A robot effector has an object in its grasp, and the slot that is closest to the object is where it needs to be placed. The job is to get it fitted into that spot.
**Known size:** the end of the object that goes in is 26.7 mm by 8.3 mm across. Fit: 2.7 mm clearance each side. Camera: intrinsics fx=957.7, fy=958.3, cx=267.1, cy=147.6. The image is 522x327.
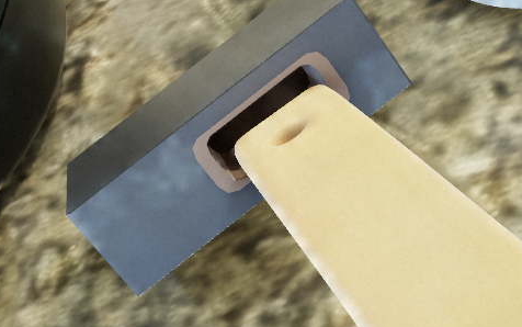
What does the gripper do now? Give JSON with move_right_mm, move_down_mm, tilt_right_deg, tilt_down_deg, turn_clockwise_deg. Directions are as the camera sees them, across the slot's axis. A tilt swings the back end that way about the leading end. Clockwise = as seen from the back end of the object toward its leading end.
{"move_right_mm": -1.6, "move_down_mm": 0.5, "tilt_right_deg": 0, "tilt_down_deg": -1, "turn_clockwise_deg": -2}
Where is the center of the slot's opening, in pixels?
(272, 122)
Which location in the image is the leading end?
(282, 124)
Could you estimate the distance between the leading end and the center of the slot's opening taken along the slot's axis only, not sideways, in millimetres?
4.2
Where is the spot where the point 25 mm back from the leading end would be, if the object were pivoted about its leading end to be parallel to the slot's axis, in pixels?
(307, 149)
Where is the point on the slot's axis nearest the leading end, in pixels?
(275, 126)
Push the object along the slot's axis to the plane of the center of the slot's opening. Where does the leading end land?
(278, 120)
